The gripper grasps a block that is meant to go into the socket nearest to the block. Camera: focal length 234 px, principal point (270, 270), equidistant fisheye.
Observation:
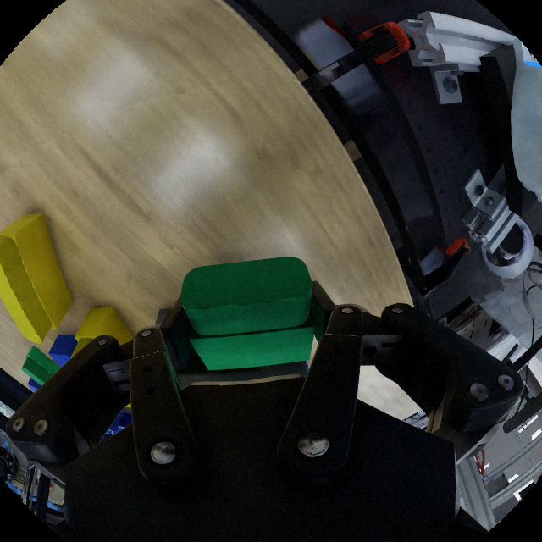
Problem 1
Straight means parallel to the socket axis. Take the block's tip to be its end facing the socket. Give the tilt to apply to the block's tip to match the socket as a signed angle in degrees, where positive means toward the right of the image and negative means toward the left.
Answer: -3°
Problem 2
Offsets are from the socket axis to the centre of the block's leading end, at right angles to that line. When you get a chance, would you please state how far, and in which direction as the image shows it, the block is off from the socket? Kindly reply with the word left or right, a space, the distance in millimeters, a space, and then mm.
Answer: right 32.5 mm
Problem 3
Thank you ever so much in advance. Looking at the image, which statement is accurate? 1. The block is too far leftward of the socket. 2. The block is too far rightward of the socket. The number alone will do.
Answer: 2
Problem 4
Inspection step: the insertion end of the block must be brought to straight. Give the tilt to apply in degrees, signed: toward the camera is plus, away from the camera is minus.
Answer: 7°
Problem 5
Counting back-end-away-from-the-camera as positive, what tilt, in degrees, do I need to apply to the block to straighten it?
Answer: 7 degrees
